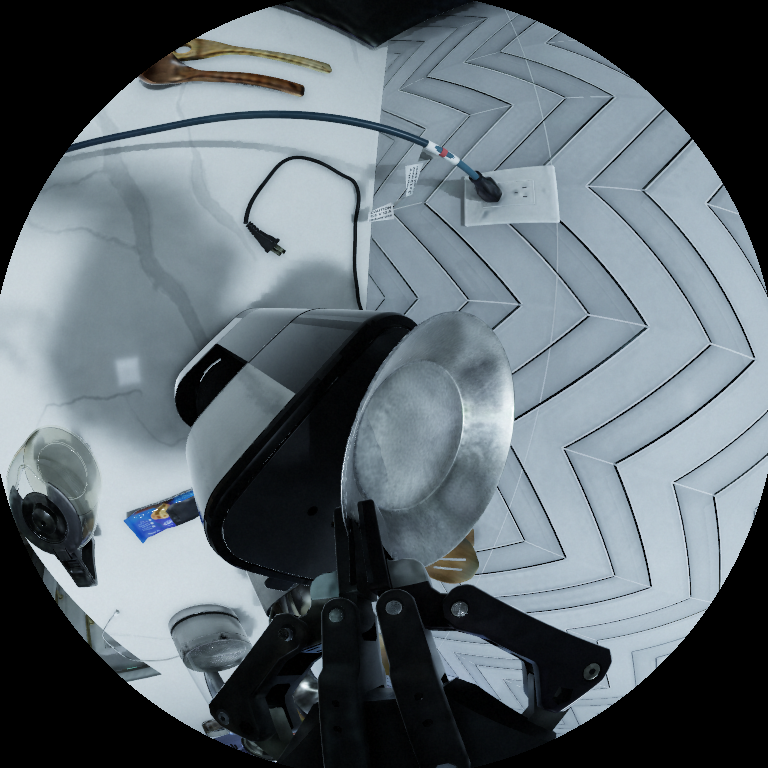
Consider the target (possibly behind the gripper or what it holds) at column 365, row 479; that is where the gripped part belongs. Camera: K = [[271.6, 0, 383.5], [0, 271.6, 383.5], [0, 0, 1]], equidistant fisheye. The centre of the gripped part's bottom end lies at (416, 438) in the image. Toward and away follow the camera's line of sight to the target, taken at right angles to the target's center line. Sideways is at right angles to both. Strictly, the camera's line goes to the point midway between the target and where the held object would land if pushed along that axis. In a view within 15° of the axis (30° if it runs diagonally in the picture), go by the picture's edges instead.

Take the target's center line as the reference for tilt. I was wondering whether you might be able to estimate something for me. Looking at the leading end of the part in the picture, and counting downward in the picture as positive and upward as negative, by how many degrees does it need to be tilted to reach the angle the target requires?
-4.6°

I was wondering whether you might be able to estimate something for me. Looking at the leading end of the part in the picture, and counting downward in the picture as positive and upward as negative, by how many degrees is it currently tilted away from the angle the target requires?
+4.6°

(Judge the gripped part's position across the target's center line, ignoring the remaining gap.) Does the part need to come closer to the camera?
Yes.

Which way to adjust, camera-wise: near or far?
Near.

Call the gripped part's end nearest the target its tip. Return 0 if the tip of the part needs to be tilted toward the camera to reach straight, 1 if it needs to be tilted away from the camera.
0

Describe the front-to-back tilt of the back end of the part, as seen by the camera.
Leaning toward the camera

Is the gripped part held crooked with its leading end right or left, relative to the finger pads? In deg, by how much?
Left, 38.2°

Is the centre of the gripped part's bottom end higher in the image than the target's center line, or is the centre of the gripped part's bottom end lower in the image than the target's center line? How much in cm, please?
Higher, 3.4 cm

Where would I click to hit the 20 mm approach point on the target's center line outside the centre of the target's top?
(391, 495)

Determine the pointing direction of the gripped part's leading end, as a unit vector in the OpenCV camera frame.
[-0.67, -0.09, 0.73]

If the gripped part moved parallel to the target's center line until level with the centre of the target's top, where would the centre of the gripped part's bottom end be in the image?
(395, 429)

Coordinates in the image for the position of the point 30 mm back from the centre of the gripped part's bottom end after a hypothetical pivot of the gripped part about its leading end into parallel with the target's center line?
(463, 457)

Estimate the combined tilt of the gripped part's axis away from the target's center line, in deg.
8.7°
